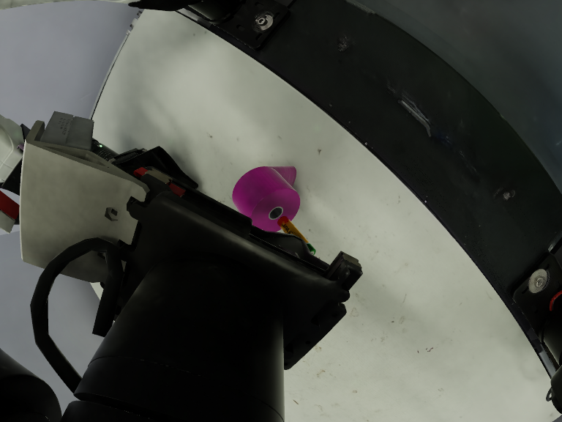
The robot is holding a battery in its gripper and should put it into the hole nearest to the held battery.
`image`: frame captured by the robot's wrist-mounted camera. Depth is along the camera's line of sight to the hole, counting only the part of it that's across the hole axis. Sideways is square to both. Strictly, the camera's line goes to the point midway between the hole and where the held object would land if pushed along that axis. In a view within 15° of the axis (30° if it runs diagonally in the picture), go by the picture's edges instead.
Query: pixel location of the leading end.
[282, 220]

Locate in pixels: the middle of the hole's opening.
[275, 213]

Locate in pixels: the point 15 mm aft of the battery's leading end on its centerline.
[291, 231]

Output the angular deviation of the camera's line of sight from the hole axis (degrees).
53°

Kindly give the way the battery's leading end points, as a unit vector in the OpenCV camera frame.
[-0.50, -0.58, 0.64]

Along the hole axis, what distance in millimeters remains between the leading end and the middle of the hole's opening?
10.2 mm

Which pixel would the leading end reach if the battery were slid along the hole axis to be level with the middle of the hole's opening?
[276, 212]
